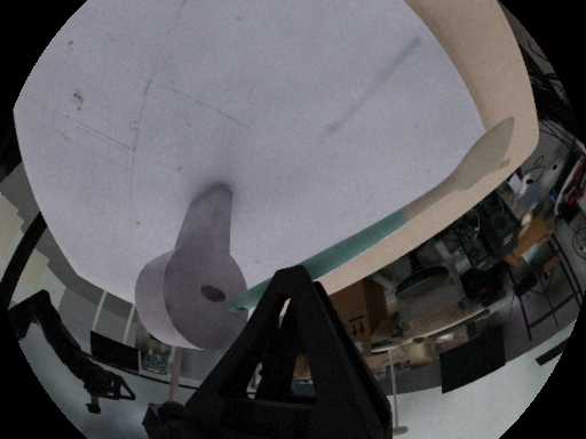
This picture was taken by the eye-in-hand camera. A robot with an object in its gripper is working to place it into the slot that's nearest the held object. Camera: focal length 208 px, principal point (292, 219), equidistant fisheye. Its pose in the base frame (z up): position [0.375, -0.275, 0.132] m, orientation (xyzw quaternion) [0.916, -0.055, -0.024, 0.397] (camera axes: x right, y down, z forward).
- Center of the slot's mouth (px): (213, 294)
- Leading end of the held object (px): (229, 309)
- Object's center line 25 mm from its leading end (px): (262, 294)
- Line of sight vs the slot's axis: 42.1 degrees
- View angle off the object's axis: 52.4 degrees
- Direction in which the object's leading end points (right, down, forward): [-0.85, 0.50, 0.18]
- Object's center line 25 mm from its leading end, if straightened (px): (262, 304)
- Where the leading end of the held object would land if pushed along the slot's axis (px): (221, 309)

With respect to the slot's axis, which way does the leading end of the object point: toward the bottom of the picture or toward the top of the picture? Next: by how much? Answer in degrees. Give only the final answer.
12.5 degrees down

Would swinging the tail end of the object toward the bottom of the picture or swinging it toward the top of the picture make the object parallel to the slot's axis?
Down

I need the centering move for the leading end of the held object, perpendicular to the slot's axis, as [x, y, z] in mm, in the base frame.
[-3.0, 7.3, -7.5]

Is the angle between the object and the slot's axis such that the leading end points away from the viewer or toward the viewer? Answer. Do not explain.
Toward

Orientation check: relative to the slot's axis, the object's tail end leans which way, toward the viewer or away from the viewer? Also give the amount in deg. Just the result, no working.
6.6 degrees away

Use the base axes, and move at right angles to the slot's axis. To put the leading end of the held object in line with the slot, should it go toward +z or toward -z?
-z

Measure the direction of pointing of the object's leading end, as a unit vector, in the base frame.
[-0.90, -0.37, 0.24]

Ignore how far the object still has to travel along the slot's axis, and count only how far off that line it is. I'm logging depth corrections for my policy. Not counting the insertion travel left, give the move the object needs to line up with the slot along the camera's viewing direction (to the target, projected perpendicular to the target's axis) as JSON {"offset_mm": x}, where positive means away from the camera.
{"offset_mm": -4}
